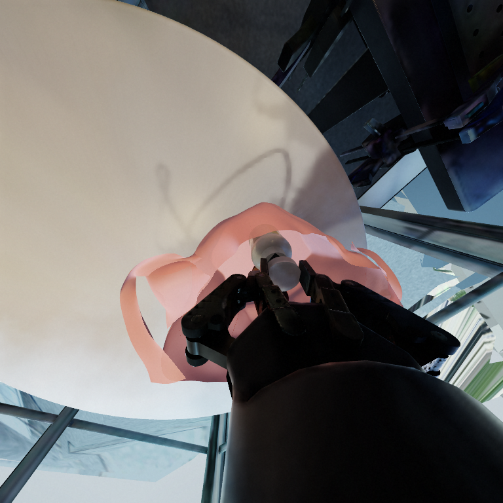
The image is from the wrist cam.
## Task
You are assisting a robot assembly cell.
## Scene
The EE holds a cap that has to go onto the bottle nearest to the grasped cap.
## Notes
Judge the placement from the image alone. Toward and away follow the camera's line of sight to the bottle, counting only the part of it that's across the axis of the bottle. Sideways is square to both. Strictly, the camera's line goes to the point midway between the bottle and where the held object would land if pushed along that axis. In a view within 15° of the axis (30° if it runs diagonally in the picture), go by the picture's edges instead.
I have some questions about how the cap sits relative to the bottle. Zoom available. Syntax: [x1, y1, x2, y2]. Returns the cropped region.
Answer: [230, 220, 330, 320]
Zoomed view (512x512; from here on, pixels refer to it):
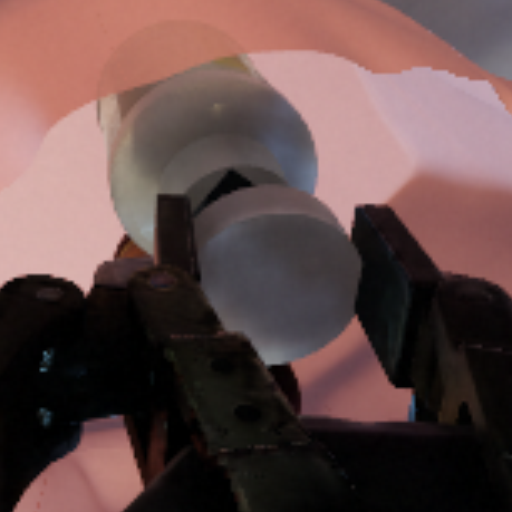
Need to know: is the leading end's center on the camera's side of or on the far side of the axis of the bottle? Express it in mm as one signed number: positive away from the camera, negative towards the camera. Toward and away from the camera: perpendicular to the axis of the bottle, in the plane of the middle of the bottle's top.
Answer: 6.4
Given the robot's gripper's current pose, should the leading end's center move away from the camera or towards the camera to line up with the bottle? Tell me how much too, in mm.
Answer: 6.4 mm towards
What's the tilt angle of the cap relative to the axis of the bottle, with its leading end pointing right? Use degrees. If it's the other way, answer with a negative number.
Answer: 3
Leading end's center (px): [261, 262]
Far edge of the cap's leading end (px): [291, 324]
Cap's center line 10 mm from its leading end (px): [271, 287]
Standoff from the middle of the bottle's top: 8.3 mm
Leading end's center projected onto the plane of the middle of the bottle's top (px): [252, 243]
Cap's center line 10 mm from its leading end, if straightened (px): [273, 286]
